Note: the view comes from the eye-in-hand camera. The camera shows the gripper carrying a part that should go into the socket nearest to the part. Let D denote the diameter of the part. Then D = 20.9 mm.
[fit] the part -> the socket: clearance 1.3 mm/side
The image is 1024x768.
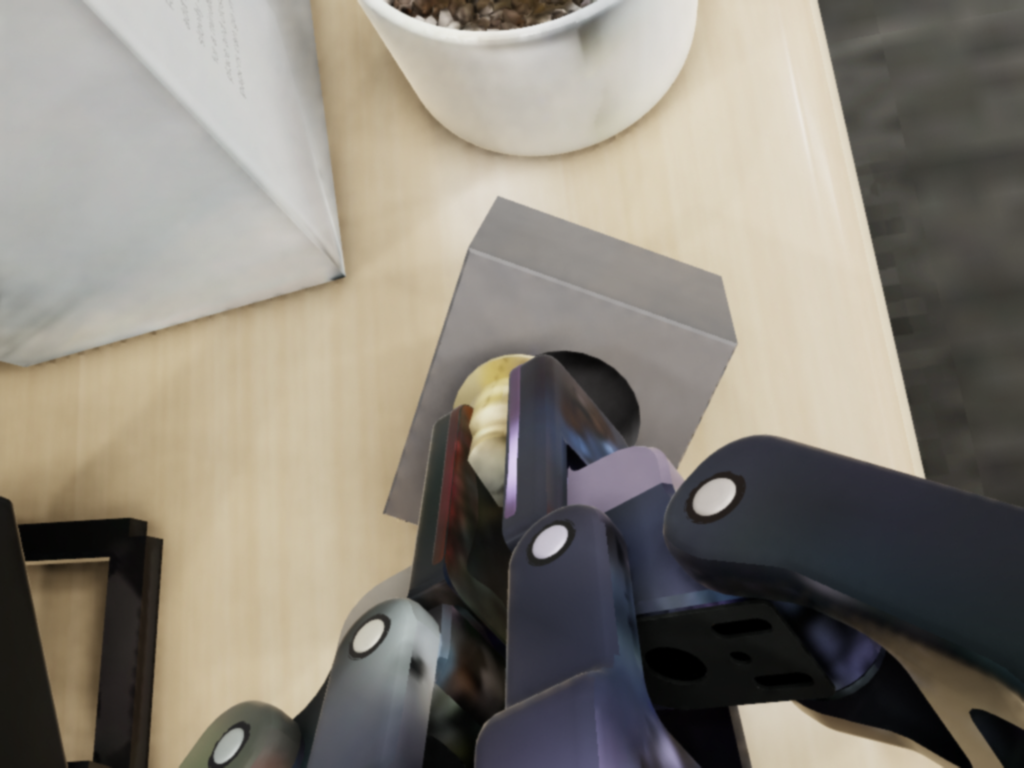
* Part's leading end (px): (520, 419)
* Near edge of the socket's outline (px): (579, 352)
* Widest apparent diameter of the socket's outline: 150 px
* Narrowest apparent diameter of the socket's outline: 132 px
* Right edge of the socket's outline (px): (638, 434)
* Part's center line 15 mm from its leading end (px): (502, 452)
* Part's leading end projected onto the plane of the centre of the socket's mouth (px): (522, 410)
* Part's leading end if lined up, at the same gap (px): (563, 429)

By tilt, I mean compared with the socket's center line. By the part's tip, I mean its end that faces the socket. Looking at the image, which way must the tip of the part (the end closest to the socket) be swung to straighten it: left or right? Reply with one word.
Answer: left

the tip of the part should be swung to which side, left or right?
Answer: left

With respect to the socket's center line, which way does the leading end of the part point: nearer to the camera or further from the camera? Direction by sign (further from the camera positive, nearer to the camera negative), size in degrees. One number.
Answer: +8

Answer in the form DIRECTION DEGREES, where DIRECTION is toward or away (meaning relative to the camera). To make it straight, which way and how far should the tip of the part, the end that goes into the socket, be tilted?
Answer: toward 8
